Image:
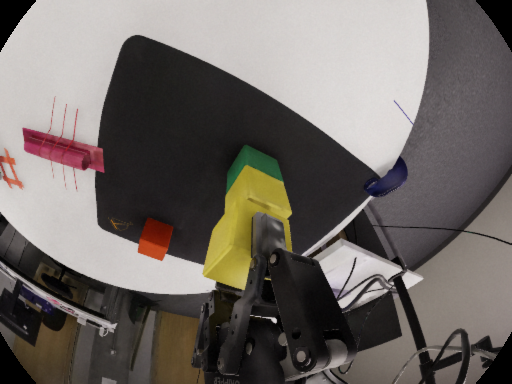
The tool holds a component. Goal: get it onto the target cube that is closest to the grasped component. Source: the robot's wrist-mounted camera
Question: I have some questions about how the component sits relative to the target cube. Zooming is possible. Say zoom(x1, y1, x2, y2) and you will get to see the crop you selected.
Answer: zoom(170, 150, 340, 320)
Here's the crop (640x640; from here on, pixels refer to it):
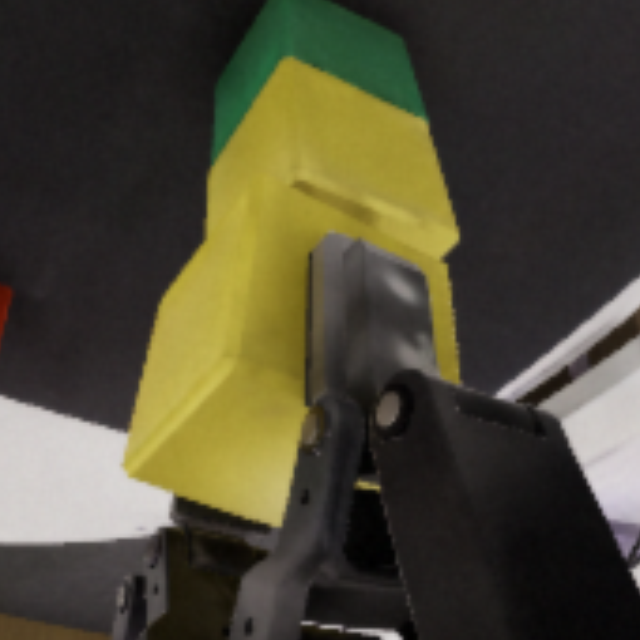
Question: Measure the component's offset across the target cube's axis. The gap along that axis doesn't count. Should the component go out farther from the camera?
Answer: Yes
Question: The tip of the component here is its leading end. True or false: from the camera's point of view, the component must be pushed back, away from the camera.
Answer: True
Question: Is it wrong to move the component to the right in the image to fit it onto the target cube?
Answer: No
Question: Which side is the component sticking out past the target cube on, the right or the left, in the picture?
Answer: left
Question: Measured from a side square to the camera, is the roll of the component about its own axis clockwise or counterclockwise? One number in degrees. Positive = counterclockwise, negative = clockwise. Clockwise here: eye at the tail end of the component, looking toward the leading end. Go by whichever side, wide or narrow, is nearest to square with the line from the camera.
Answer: -28
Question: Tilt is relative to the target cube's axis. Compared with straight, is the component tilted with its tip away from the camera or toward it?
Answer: It's tilted with its tip away from the camera.
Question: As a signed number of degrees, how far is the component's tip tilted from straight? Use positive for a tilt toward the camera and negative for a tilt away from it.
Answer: -4°
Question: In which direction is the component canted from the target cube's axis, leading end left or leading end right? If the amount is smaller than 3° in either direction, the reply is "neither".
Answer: Right
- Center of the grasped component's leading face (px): [300, 282]
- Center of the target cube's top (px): [330, 270]
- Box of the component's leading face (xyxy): [161, 165, 449, 371]
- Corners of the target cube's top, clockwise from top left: [295, 173], [462, 241], [357, 345], [202, 296]
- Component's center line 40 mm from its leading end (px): [288, 428]
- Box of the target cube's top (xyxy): [202, 173, 462, 345]
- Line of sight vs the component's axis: 47°
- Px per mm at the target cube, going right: 4.0
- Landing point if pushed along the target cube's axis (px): [297, 243]
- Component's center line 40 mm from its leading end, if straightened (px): [310, 434]
